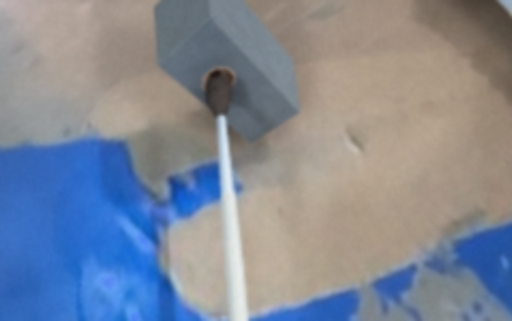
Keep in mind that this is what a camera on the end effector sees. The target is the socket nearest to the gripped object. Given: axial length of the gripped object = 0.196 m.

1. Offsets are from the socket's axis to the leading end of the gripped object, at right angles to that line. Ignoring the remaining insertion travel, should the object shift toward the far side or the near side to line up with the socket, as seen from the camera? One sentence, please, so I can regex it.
It should shift toward the far side.
